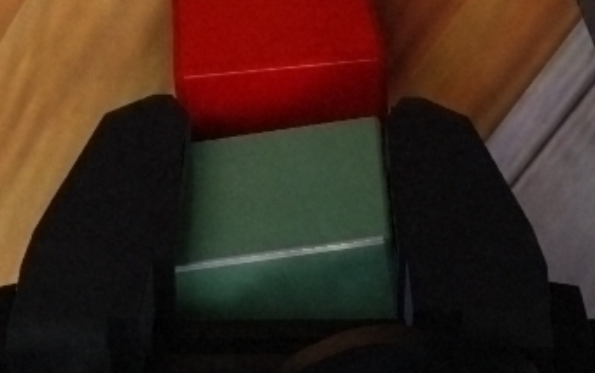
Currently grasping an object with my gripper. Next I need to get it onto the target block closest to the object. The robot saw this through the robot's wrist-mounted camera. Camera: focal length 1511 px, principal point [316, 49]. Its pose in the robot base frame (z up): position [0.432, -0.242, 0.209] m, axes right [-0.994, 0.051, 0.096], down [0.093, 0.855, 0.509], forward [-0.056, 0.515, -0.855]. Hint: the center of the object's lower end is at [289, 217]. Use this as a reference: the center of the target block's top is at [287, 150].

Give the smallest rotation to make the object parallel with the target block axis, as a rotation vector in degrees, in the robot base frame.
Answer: [-3, -4, 0]
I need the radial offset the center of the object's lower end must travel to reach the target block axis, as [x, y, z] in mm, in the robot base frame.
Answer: [-0.7, -4.0, 0.0]
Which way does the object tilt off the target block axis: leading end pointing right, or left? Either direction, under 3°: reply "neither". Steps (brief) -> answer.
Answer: Leading end at [289, 217]
20 mm back along its center line: [289, 307]
If it were straight, that would be at [302, 312]
The difference has a component of 11.9 px left
At about 7.84 px/mm, that's 11.9 / 7.84 = 1.5 mm
Its tail end leans asin(1.5 / 20) = 4° that way, so its leading end points right
So: right
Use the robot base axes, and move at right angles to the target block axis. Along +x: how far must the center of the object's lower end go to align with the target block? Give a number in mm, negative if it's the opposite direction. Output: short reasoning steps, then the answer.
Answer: Move right ≈ 0.9 mm, along [-1.00, -0.05, 0.00]
Move farther from the camera ≈ -4.0 mm, along [-0.05, 1.00, 0.00]
x: 0.9 × -1.0 + -4.0 × -0.05 = -0.7 mm
So: -0.7
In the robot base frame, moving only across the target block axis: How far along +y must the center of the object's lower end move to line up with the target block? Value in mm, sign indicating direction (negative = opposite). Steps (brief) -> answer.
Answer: Move right ≈ 0.9 mm, along [-1.00, -0.05, 0.00]
Move farther from the camera ≈ -4.0 mm, along [-0.05, 1.00, 0.00]
y: 0.9 × -0.05 + -4.0 × 1.0 = -4.0 mm
So: -4.0
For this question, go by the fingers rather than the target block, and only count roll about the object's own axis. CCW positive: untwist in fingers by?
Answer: -9°
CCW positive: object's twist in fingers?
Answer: +9°
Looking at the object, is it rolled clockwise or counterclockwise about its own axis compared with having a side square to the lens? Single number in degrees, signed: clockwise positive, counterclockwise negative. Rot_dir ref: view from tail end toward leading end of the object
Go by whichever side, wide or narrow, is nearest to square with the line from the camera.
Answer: -10
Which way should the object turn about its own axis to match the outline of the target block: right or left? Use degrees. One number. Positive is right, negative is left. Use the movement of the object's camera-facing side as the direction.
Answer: 6
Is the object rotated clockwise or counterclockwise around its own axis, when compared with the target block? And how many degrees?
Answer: 6° counterclockwise
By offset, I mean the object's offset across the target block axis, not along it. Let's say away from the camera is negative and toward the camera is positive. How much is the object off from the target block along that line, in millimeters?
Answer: -4.0 mm
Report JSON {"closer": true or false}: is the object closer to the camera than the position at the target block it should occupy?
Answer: {"closer": false}
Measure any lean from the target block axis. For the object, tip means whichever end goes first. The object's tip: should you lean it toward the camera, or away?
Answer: toward
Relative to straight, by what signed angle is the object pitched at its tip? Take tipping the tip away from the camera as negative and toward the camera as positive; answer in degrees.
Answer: -3°
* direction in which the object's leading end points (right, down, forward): [-0.02, -0.48, 0.88]
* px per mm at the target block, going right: 7.0
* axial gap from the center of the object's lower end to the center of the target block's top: 10.6 mm
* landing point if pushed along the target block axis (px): [283, 173]
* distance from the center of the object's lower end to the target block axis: 4.1 mm
